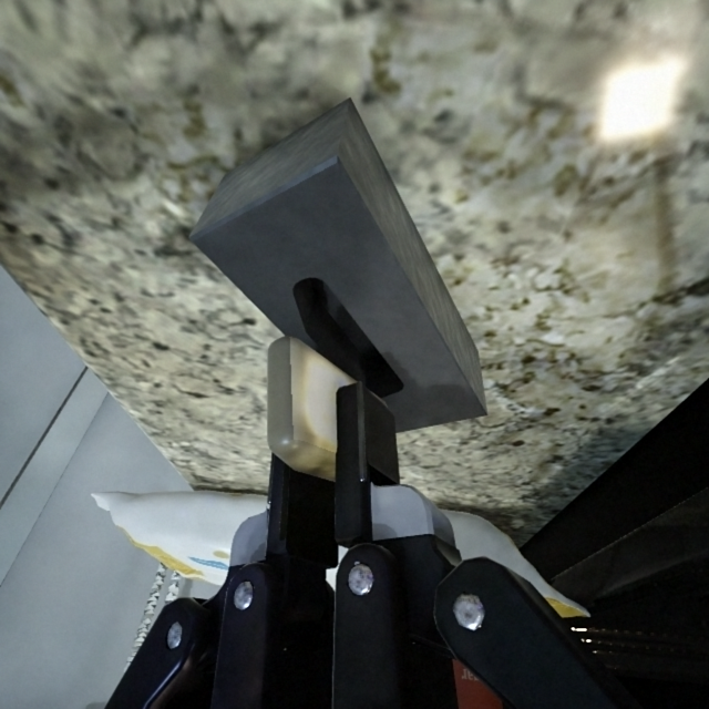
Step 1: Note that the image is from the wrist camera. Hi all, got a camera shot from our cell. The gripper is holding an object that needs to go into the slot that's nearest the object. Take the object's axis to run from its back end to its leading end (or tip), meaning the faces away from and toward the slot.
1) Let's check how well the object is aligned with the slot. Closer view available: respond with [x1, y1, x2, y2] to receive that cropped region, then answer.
[230, 240, 510, 520]
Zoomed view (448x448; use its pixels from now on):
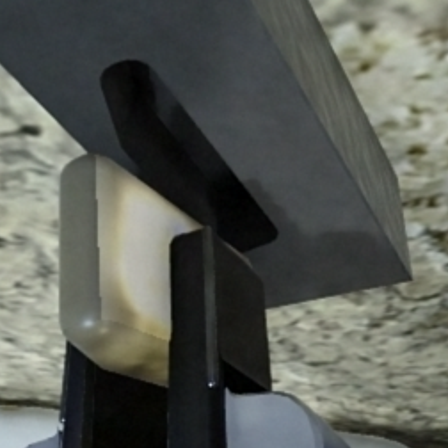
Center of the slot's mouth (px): (187, 173)
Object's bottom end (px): (157, 222)
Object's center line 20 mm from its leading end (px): (167, 331)
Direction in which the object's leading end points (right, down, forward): [-0.11, -0.85, 0.51]
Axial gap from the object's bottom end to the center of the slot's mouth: 11.6 mm
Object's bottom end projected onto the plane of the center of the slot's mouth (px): (164, 173)
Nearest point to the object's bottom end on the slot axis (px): (181, 223)

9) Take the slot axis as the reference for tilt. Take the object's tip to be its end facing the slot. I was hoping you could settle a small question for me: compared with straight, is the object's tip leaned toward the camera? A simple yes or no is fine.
Yes

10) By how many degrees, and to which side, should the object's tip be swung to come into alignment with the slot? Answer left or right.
12 degrees, right

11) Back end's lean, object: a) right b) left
a

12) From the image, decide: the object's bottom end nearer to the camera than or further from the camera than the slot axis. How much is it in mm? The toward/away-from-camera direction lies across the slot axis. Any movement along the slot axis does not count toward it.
Further, 0.7 mm
